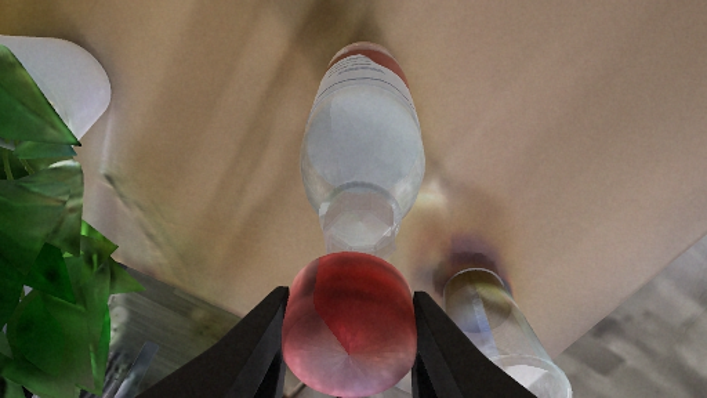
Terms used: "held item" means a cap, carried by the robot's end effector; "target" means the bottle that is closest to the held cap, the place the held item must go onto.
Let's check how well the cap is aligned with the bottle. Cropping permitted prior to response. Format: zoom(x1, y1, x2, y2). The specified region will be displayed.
zoom(140, 28, 510, 398)
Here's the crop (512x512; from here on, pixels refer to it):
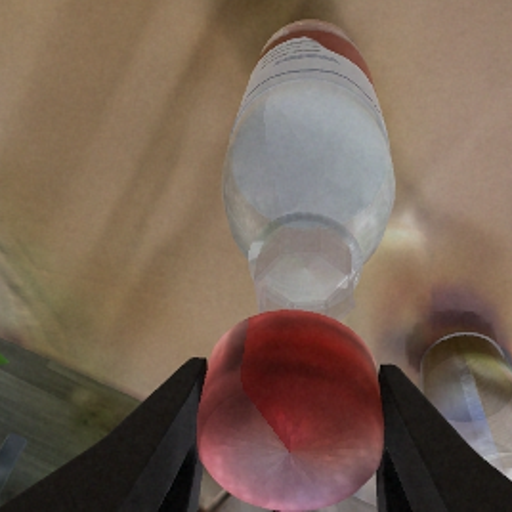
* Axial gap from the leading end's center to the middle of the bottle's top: 44.3 mm
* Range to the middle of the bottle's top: 16.2 cm
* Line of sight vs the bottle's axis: 35°
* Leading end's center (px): (292, 380)
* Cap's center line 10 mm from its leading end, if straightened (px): (291, 420)
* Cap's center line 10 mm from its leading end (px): (291, 419)
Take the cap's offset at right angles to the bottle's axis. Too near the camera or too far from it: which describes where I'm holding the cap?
Too near the camera.
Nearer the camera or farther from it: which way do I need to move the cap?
Farther from it.
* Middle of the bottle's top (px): (304, 294)
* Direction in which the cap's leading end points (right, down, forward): [0.02, -0.48, 0.88]
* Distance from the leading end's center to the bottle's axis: 11.1 mm
